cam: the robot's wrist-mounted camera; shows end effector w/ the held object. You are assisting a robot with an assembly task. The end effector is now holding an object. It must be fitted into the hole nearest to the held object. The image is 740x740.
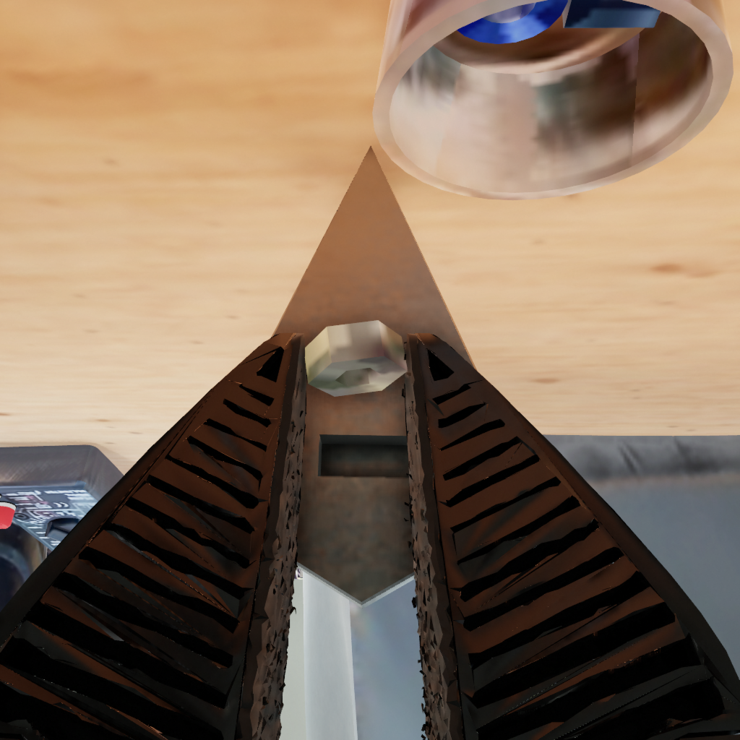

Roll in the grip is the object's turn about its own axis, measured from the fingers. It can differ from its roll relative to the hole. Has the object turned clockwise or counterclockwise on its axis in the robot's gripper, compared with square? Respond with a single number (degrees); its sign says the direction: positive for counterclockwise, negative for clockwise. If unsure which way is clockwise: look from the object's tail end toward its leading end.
8
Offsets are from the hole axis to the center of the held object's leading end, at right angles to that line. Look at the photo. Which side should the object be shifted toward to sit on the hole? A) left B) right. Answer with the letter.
B
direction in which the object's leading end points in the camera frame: [-0.01, 0.40, 0.92]
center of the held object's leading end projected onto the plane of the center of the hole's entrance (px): [358, 419]
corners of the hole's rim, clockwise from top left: [319, 434], [410, 435], [410, 477], [317, 476]
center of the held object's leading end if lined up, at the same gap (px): [362, 419]
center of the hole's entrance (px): [364, 455]
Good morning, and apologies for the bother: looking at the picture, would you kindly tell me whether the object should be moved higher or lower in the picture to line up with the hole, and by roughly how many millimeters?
Lower, by 6.0 mm
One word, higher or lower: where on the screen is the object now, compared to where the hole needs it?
higher
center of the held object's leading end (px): [355, 376]
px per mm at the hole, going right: 6.2
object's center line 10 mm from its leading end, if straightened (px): [354, 352]
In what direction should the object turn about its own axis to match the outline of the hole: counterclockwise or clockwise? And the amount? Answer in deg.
9° clockwise
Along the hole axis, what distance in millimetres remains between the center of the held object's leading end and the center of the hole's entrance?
Unclear when looking along the axis: probably 18 to 33 mm. A look from the side would help.
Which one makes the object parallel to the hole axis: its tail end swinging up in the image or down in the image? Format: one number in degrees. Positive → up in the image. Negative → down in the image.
-6
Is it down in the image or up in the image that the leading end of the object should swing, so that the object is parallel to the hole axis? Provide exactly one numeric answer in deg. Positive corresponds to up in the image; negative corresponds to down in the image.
6
